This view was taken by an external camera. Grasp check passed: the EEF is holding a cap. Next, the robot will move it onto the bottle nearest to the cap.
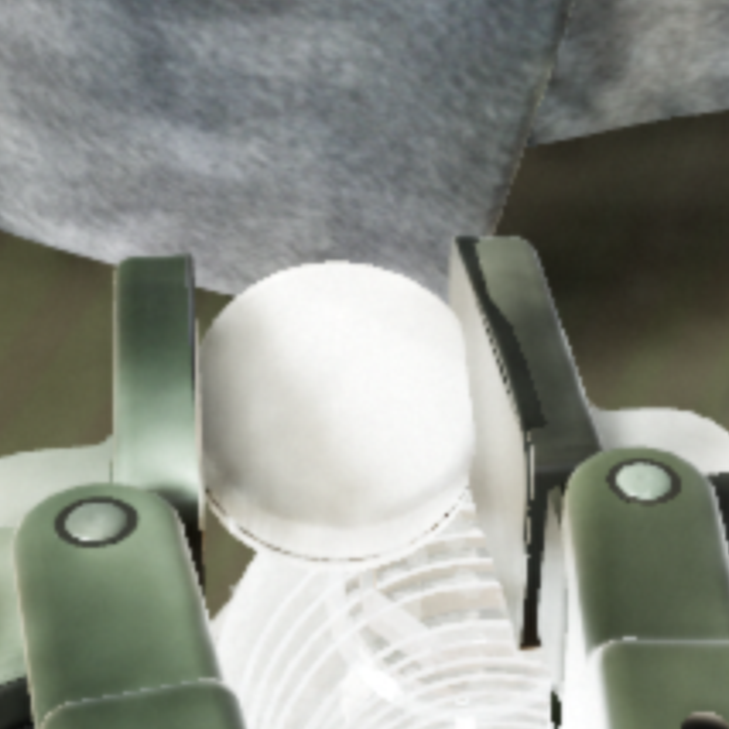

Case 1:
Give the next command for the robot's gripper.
Tilt the cap's top 7° to the left and 4° further from the camera, pivoting on its bottom. Move the cap 11 mm to the right and 11 mm nearer to the camera. Then guide it straight on.
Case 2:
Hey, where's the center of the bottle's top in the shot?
[463, 539]
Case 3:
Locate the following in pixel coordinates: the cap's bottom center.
[336, 437]
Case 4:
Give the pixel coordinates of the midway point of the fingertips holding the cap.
[330, 331]
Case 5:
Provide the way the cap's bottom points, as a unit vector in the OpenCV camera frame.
[-0.18, 0.43, 0.89]
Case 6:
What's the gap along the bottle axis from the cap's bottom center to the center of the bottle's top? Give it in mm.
5 mm
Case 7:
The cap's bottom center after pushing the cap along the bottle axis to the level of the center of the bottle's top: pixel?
[341, 459]
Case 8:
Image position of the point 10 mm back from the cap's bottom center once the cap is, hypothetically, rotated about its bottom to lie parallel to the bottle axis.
[326, 389]
